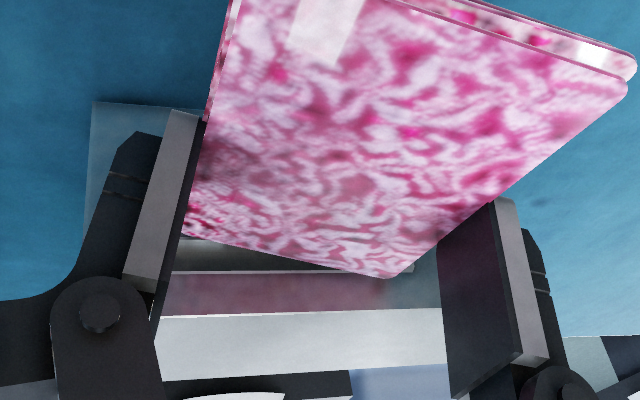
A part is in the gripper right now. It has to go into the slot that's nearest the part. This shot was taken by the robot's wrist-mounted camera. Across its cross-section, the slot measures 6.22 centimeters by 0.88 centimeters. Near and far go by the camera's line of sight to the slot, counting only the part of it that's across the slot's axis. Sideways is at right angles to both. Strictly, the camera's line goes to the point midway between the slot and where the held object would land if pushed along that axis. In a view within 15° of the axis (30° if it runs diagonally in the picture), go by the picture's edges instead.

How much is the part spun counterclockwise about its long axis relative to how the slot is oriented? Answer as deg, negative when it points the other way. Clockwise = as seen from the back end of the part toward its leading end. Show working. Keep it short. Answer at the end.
Across its leading end, its midline runs from (183, 224) to (387, 269)
Matched to the slot, that would run from (181, 247) to (386, 248)
So it's rolled about 13° clockwise
Answer: -13
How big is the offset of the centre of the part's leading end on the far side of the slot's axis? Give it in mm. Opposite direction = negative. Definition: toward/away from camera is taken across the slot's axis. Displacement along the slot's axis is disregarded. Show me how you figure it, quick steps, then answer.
Leading end at (289, 247), slot at (284, 255)
Gap along the axis ≈ 1.7 mm
Pushed straight in, it lands at (288, 251)
Its miss has a component of 5.4 px to the far side
Scale that way ≈ 3.26 px/mm
Offset = 5.4 / 3.26 = 1.7 mm
Answer: 1.7
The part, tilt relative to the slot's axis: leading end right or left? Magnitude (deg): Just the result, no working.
Left, 4°
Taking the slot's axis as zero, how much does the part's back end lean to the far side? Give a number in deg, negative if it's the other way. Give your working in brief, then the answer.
If it were straight, the part would be seen about 33° from end-on
It's seen about 27° from end-on
Its back end leans 33 - 27 = 6° to the near side, so its leading end points to the far side
Answer: -6
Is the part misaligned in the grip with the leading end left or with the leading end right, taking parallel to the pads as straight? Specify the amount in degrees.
0°
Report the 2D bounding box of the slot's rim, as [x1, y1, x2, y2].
[160, 239, 395, 271]
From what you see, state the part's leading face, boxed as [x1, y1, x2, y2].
[181, 214, 388, 279]
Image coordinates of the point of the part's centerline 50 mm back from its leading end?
(358, 149)
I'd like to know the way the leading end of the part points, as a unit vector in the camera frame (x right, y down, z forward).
[-0.30, 0.44, 0.85]
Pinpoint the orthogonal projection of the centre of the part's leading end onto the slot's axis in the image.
(286, 252)
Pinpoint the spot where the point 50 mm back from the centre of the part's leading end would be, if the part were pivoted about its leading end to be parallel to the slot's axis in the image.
(352, 120)
